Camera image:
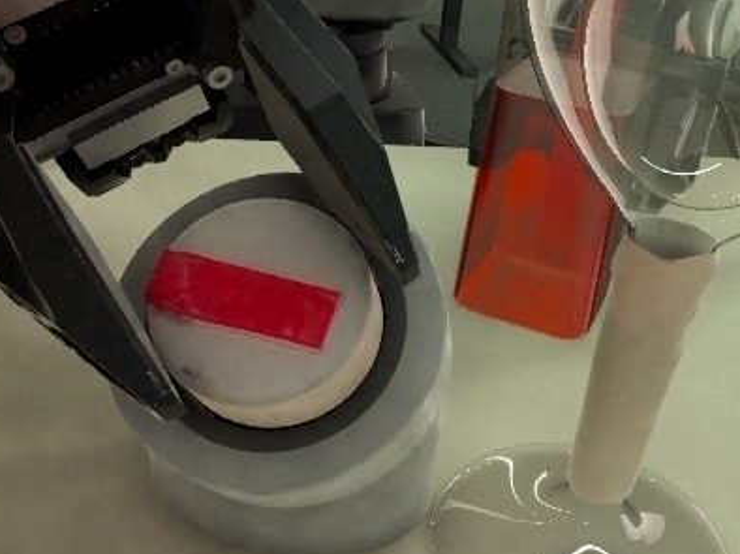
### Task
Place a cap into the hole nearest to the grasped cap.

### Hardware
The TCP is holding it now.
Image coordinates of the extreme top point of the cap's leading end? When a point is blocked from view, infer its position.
(285, 229)

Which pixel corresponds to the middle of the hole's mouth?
(275, 322)

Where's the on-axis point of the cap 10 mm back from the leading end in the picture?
(265, 306)

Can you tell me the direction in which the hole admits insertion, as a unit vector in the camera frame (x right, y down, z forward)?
[0.02, 0.31, 0.95]

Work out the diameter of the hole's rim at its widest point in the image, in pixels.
224

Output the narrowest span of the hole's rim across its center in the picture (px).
202

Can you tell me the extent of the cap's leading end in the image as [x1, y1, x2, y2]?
[172, 229, 382, 427]

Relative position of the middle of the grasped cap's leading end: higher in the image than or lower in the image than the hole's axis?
Lower

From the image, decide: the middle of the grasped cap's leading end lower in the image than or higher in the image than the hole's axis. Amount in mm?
1 mm lower

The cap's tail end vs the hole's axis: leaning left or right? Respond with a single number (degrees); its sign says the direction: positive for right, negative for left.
+1

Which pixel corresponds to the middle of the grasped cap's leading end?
(278, 324)

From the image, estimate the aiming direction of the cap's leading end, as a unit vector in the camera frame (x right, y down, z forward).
[-0.01, 0.31, 0.95]

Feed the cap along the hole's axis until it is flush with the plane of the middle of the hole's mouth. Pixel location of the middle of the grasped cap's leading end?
(281, 329)

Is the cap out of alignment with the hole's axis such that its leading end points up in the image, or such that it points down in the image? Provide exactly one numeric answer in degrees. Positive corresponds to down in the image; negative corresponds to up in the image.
0

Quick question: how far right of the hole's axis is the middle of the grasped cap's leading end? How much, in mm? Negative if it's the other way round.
+1

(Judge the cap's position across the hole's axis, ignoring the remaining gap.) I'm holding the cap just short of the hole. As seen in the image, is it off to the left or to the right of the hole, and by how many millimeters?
To the right, 1 mm
